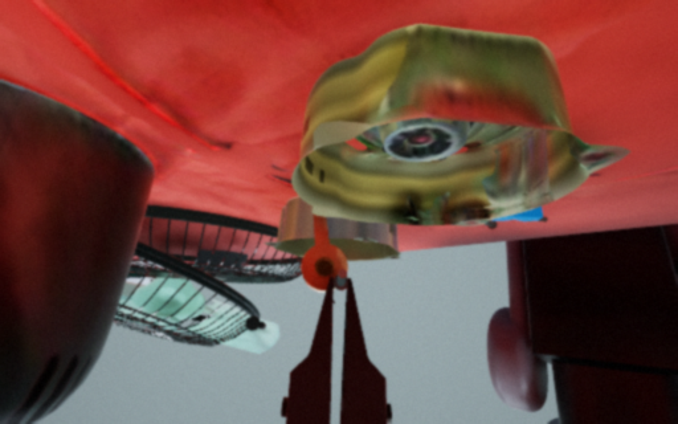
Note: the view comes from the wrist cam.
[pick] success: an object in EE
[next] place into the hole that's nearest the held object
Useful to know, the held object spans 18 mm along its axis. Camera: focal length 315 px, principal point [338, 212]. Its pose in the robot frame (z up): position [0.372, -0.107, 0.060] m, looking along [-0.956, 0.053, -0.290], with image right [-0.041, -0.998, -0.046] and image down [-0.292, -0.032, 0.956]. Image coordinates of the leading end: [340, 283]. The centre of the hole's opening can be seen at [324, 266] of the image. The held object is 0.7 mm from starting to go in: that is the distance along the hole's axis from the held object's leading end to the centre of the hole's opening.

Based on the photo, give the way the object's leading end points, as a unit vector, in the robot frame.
[-0.99, 0.07, 0.12]
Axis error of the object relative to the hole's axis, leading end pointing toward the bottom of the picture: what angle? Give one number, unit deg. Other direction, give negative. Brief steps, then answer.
Leading end at [340, 283]
10 mm back along its center line: [341, 278]
If it were straight, that would be at [342, 281]
The difference has a component of 3.3 px toward the top of the picture
At about 2.71 px/mm, that's 3.3 / 2.71 = 1.2 mm
Its rear end leans asin(1.2 / 10) = 7° that way, so its leading end points toward the bottom of the picture
Answer: +7
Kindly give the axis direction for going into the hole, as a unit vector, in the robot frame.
[-0.99, 0.10, 0.00]
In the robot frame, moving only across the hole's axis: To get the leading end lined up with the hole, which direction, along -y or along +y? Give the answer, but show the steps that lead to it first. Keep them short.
Move right ≈ -6.7 mm, along [-0.10, -0.99, -0.05]
Move toward the bottom of the picture ≈ -6.8 mm, along [0.00, -0.05, 1.00]
y: -6.7 × -0.99 + -6.8 × -0.05 = 7.0 mm
Answer: +y
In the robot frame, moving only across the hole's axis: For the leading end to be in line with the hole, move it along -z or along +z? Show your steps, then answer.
Move right ≈ -6.7 mm, along [-0.10, -0.99, -0.05]
Move toward the bottom of the picture ≈ -6.8 mm, along [0.00, -0.05, 1.00]
z: -6.7 × -0.05 + -6.8 × 1.0 = -6.5 mm
Answer: -z
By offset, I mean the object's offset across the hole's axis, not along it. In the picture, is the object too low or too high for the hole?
It's too low in the picture.
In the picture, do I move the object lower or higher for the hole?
Move it higher in the picture.
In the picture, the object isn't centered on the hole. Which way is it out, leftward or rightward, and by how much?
Rightward, 6.7 mm
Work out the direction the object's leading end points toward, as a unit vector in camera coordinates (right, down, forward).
[-0.03, 0.40, 0.92]
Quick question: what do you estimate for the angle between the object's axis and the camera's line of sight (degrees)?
11 degrees
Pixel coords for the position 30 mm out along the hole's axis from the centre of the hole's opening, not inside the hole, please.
[326, 255]
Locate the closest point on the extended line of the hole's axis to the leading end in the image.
[324, 266]
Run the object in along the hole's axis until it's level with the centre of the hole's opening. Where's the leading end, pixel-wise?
[340, 283]
